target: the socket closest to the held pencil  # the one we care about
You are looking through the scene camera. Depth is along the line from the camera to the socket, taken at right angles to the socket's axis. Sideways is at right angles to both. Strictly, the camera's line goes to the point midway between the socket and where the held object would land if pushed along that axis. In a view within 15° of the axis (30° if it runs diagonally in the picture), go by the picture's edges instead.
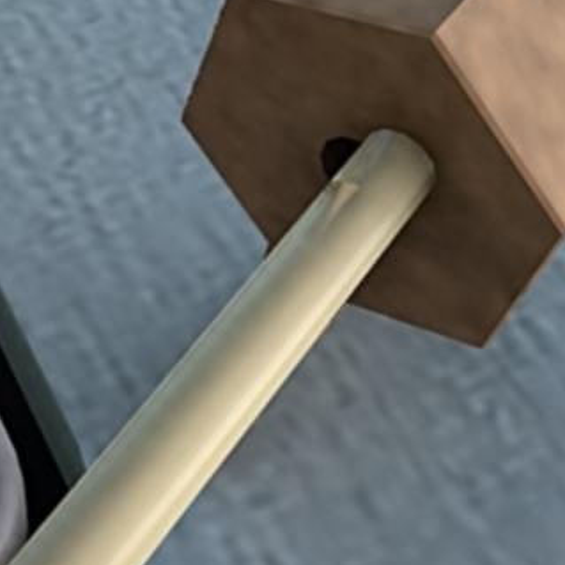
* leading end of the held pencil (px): (400, 161)
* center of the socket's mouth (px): (359, 174)
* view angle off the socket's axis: 55 degrees

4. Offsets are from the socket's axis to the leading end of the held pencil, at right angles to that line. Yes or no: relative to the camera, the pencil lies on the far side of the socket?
No
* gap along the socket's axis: 0.5 mm
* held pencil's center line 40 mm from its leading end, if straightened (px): (112, 503)
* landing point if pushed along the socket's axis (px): (403, 158)
